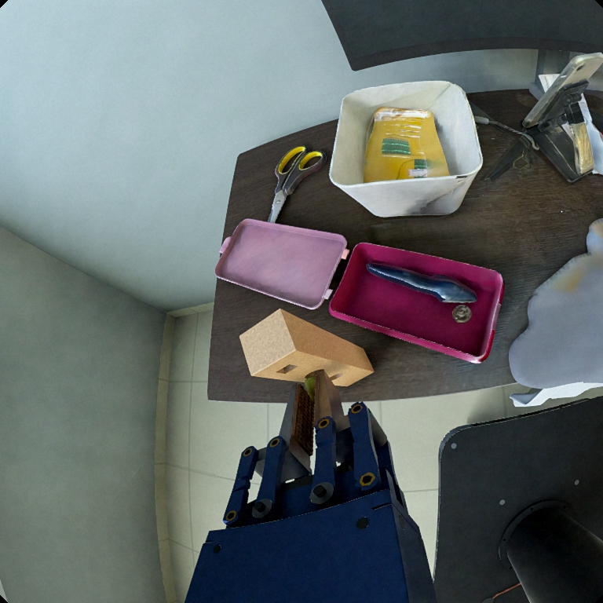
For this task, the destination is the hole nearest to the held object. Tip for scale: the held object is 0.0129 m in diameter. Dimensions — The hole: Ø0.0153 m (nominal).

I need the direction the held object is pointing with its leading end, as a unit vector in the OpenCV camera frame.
[-0.34, -0.80, 0.50]
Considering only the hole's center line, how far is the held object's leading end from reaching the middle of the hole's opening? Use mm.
1.3 mm
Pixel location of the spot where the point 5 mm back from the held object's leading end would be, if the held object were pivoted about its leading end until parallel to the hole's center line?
(314, 384)
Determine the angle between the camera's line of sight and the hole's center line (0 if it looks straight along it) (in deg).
75
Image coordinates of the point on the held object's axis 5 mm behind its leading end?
(314, 384)
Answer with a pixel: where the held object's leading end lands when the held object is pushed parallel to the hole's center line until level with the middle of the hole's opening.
(311, 376)
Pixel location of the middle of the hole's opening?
(314, 374)
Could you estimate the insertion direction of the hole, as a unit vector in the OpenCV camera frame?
[-0.35, -0.80, 0.49]
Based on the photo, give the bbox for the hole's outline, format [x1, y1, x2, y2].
[304, 369, 324, 378]
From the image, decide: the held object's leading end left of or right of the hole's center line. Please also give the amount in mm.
2.9 mm left
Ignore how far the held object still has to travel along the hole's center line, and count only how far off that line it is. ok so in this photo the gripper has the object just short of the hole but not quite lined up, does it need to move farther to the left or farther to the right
farther to the right
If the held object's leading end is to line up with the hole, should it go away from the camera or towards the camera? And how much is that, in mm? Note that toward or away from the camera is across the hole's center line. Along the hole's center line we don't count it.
Unclear from this view: probably between 13.0 mm towards and 2.0 mm towards. I'd look again from closer, or from another side.
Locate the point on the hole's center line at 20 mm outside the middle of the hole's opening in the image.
(325, 399)
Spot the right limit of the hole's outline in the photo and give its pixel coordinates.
(324, 369)
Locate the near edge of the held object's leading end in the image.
(311, 376)
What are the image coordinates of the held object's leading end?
(312, 378)
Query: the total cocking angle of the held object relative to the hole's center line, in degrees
1
